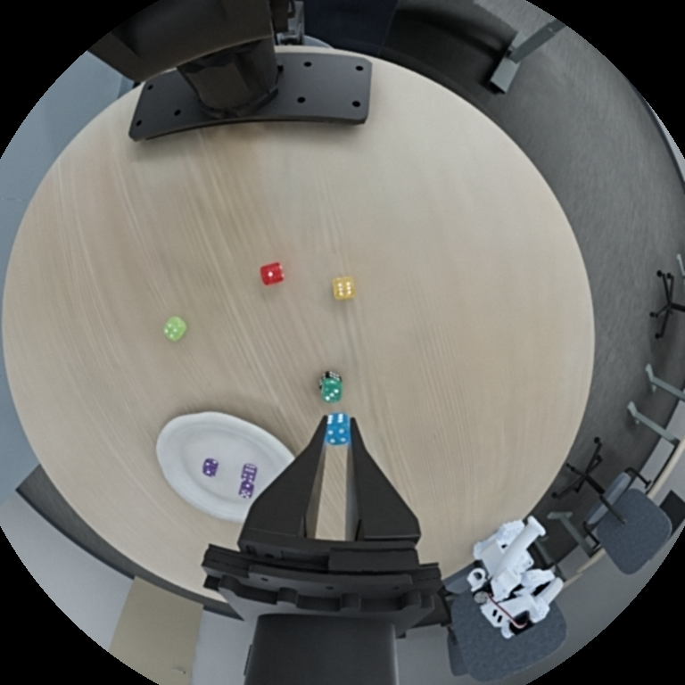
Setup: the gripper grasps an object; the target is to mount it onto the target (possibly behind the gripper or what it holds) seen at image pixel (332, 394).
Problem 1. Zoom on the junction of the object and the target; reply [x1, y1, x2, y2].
[280, 370, 380, 470]
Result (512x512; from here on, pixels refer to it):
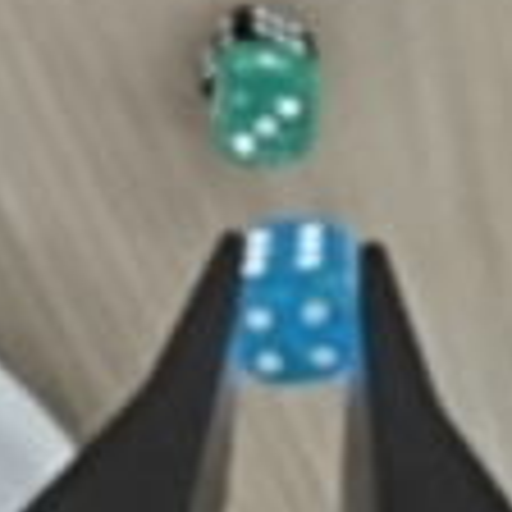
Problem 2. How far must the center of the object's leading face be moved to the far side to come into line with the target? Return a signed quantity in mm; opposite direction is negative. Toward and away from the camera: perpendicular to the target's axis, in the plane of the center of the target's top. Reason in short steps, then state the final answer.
Leading end at (296, 266), target at (266, 126)
Gap along the axis ≈ 38.8 mm
Pushed straight on, it lands at (276, 111)
Its miss has a component of 13.3 px to the near side
Scale that way ≈ 6.28 px/mm
Offset = 13.3 / 6.28 = 2.1 mm
=> 2.1
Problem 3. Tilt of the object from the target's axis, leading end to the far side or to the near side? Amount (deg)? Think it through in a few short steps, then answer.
If it were straight, the object would be seen about 34° from end-on
It's seen about 34° from end-on
Its tail end leans 34 - 34 = 0°
=> 0 degrees
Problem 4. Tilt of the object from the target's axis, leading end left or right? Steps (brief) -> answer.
Leading end at (296, 266)
10 mm back along its center line: (293, 316)
If it were straight, that would be at (303, 316)
The difference has a component of 10.4 px left
At about 9.25 px/mm, that's 10.4 / 9.25 = 1.1 mm
Its tail end leans asin(1.1 / 10) = 6° that way, so its leading end points right
=> right
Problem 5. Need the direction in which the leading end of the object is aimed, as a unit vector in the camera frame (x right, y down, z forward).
[0.03, -0.29, 0.96]
